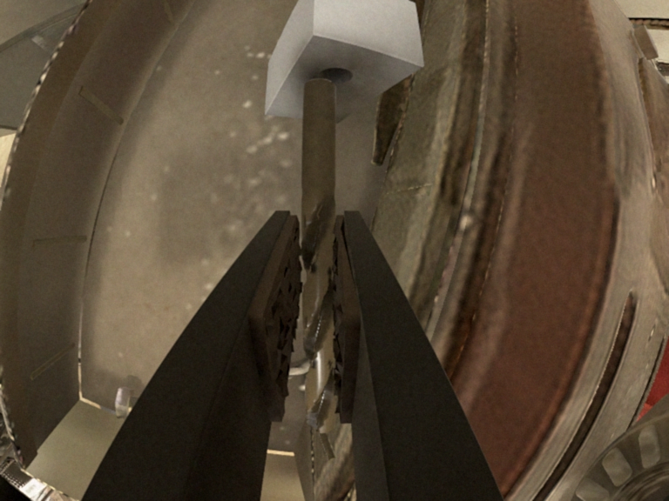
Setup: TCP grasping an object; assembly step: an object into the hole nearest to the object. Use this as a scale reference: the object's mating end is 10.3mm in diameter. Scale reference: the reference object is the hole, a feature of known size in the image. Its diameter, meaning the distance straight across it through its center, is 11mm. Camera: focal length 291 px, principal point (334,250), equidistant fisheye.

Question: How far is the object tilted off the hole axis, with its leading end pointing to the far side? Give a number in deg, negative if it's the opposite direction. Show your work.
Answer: If it were straight, the object would be seen about 62° from end-on
It's seen about 61° from end-on
Its tail end leans 62 - 61 = 1° to the near side, so its leading end points to the far side
Answer: 1
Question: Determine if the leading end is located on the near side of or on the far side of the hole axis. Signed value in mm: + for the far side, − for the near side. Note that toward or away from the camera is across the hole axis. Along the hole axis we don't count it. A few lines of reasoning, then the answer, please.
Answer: Leading end at (319,84), hole at (335,76)
Gap along the axis ≈ 2.5 mm
Pushed straight in, it lands at (319,78)
Its miss has a component of 2.5 px to the far side
Scale that way ≈ 1.42 px/mm
Offset = 2.5 / 1.42 = 1.8 mm
Answer: 1.8
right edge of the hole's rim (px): (352,76)
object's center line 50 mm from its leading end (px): (318,238)
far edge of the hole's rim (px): (335,83)
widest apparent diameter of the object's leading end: 32 px
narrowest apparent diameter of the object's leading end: 15 px
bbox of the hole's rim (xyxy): [318, 67, 352, 83]
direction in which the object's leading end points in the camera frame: [0.00, -1.00, -0.07]
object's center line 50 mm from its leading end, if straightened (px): (318,238)
